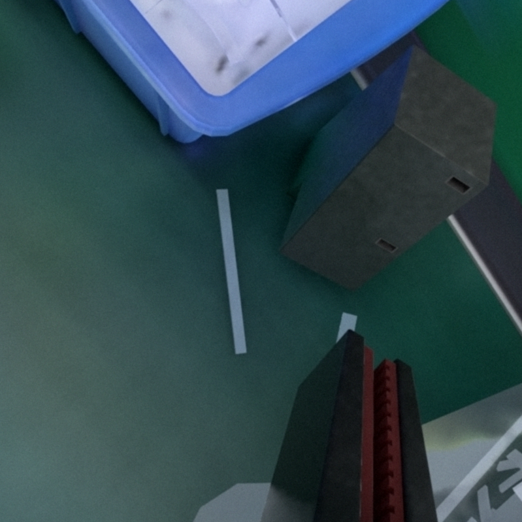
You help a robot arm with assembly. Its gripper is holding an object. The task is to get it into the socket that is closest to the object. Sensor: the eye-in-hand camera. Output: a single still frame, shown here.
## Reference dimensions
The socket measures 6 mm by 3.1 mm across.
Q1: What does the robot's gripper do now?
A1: Tilt the object's rear end 16.7° away from the camera, pivoting on its leading end. Turn it 20.7° clockwise, as seen from its rear end. Shift the object 6.2 mm right. Then push it straight in.
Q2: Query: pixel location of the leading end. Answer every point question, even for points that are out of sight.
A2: (349,315)
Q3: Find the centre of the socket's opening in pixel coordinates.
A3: (386,245)
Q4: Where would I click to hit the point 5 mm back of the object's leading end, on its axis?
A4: (347,326)
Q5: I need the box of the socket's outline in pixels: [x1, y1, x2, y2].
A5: [376, 238, 396, 251]
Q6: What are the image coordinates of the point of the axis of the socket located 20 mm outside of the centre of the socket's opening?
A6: (375,294)
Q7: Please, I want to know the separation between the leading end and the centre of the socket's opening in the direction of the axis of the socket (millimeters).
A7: 29.5 mm
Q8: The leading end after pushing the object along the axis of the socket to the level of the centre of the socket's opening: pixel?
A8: (367,241)
